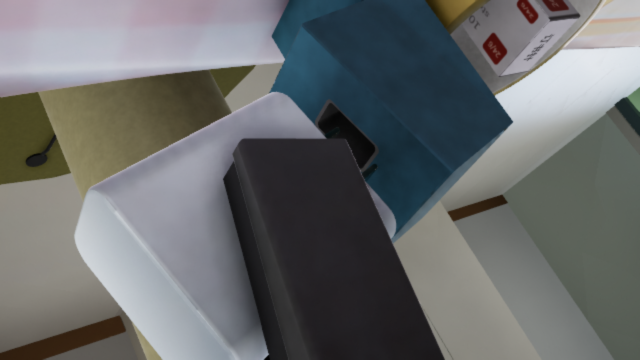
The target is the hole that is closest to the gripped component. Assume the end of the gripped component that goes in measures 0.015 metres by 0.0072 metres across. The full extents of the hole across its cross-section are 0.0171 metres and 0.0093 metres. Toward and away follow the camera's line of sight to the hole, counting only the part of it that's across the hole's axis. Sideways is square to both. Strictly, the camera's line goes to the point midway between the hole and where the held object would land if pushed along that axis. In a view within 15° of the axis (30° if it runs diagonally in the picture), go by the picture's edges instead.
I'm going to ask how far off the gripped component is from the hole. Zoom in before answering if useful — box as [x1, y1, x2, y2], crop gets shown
[170, 40, 450, 320]
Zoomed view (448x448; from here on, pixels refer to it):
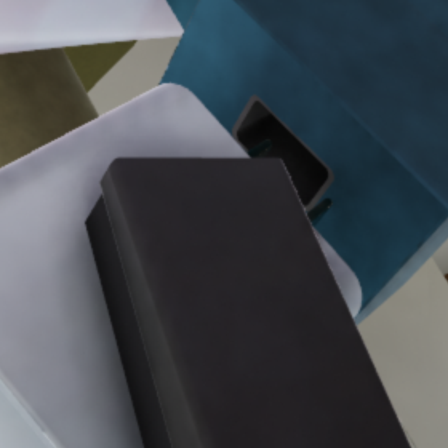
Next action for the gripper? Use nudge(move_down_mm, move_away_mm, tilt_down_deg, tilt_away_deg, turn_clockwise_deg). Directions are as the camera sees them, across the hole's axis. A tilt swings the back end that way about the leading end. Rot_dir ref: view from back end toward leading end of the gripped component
nudge(-4.7, 1.9, -1, 0, -1)
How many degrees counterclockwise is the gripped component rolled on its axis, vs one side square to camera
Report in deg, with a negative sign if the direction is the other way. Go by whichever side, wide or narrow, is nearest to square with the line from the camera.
14
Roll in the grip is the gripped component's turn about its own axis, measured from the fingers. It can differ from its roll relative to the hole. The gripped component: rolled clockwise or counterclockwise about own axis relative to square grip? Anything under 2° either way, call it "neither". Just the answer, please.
counterclockwise
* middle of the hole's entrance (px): (281, 154)
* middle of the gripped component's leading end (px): (293, 181)
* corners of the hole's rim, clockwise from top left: (256, 98), (331, 173), (305, 208), (234, 135)
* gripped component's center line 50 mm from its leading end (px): (56, 342)
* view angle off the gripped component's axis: 45°
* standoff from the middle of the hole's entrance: 3 mm
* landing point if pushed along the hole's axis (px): (304, 174)
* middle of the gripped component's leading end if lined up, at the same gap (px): (270, 160)
